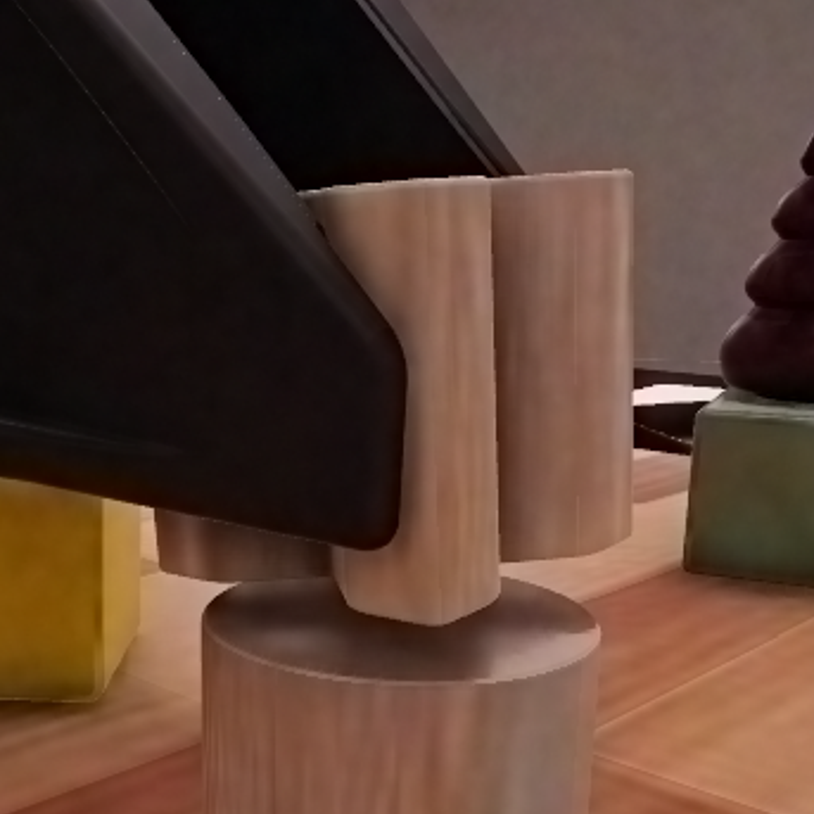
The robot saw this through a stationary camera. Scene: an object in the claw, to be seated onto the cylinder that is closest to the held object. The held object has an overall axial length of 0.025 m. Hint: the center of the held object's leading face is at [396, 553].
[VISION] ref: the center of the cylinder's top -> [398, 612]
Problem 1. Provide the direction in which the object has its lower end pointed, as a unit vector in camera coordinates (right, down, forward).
[0.07, 0.96, 0.25]

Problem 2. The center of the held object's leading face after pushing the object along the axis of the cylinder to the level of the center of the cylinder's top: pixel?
[394, 610]

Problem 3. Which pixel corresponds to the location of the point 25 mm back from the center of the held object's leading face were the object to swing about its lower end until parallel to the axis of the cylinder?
[408, 187]

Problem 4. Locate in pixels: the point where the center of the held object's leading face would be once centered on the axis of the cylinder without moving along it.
[400, 555]

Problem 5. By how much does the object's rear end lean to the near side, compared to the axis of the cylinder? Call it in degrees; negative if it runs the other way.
1

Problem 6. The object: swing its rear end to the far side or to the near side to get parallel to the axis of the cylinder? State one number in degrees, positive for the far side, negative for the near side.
1
